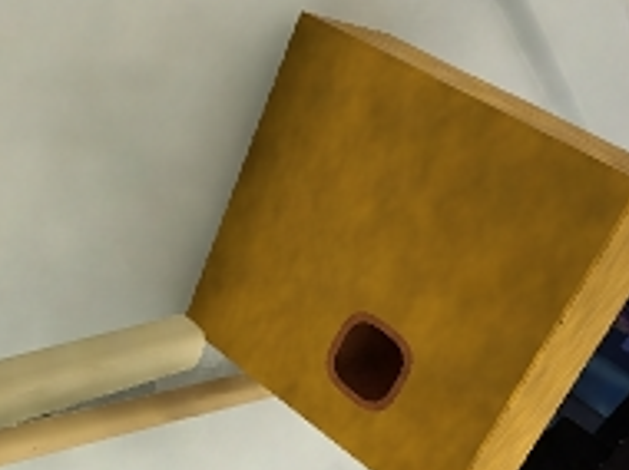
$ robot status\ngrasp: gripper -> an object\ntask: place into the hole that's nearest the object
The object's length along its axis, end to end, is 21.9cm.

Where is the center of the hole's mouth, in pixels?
[367, 362]
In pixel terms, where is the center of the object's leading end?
[186, 340]
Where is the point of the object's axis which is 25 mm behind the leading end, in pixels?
[28, 385]
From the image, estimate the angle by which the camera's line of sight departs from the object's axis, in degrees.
44°
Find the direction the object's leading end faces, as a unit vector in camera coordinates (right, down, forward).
[0.64, -0.24, 0.73]
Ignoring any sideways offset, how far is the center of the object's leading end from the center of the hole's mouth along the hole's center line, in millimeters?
29.1 mm
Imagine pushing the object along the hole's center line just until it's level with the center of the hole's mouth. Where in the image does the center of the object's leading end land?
[318, 318]
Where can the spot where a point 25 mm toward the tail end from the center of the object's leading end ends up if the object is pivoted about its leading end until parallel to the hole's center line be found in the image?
[26, 367]
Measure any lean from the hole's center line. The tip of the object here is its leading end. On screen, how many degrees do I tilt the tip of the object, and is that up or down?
4°, down
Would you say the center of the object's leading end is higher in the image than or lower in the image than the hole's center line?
Higher
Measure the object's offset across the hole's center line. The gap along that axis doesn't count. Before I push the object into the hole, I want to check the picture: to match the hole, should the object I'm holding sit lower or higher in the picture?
lower
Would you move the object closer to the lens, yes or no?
Yes
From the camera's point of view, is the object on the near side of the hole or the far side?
The far side.
